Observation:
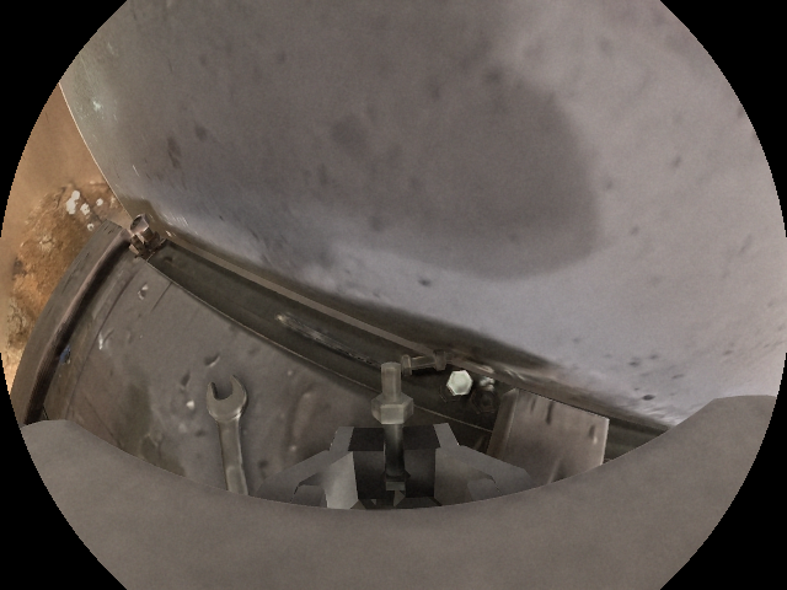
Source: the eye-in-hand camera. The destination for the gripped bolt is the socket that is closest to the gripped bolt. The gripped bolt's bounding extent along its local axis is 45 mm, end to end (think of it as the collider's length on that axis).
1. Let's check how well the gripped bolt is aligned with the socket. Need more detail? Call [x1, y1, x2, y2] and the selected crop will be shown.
[260, 330, 480, 550]
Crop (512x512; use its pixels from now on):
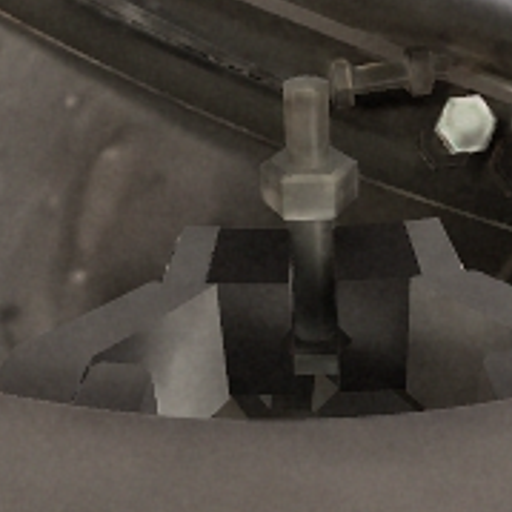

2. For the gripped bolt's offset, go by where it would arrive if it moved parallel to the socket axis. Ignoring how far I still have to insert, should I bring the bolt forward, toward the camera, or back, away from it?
I should bring it forward.

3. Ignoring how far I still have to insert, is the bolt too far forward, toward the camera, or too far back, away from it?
It's too far back.

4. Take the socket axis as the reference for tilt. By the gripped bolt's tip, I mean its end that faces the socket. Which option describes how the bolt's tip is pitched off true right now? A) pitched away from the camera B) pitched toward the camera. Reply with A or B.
A

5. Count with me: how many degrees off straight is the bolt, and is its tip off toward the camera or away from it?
7 degrees, away from the camera.

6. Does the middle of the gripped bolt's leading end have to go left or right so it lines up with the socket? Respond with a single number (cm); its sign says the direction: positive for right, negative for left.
-0.28

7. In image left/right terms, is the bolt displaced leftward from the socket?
No

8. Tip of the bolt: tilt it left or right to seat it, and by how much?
Left by 5°

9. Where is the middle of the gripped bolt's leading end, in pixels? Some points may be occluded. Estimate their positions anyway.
[315, 353]

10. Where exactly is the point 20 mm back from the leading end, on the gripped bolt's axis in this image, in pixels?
[311, 248]

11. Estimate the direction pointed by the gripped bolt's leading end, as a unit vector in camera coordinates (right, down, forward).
[0.03, 1.00, 0.07]

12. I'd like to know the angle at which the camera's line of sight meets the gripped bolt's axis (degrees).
47

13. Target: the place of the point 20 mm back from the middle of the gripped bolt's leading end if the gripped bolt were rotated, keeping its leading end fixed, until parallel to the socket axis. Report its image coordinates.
[326, 240]

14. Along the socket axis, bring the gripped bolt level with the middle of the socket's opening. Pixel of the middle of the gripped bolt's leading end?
[313, 375]
